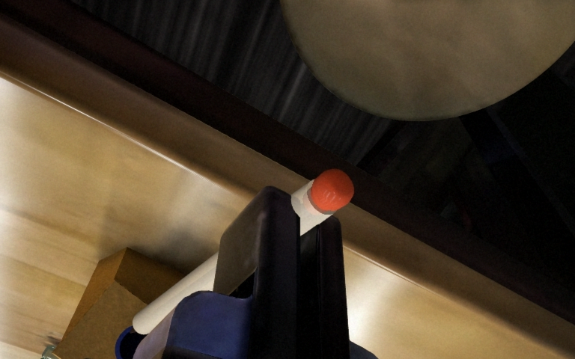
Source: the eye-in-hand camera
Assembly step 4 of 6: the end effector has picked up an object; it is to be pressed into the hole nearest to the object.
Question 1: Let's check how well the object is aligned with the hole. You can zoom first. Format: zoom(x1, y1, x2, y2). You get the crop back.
zoom(80, 259, 180, 359)
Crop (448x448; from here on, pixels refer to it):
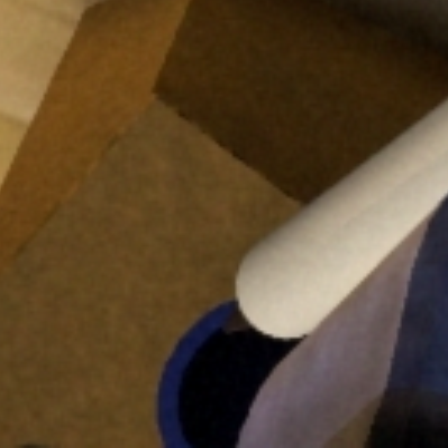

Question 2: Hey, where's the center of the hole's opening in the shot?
[261, 395]

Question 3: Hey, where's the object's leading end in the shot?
[227, 327]

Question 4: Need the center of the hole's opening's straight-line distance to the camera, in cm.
19.5 cm

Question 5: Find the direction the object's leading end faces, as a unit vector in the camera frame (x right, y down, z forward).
[-0.55, 0.45, 0.71]

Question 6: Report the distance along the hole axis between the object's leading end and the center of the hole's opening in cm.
Can't tell exactly when looking along the axis: about 0.00 to 1.70 cm. A look from the side would settle it.

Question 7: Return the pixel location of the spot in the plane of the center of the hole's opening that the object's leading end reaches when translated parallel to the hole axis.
[224, 327]

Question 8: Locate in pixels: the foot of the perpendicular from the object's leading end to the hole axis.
[265, 397]

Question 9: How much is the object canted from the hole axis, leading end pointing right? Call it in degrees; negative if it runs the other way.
-12

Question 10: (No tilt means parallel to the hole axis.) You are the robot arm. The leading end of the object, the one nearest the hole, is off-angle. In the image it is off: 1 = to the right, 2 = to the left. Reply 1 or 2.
2

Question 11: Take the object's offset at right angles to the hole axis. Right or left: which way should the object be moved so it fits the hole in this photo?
right

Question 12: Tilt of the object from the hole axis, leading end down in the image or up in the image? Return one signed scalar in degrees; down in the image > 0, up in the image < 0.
+13

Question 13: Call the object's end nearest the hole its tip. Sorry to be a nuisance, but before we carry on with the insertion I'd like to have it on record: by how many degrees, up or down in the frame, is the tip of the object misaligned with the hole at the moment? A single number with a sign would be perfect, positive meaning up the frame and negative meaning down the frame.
-13°

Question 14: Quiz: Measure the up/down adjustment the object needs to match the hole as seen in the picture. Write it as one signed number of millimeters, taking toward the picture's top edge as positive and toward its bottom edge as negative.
-5.6 mm

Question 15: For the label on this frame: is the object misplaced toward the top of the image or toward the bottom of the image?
Top
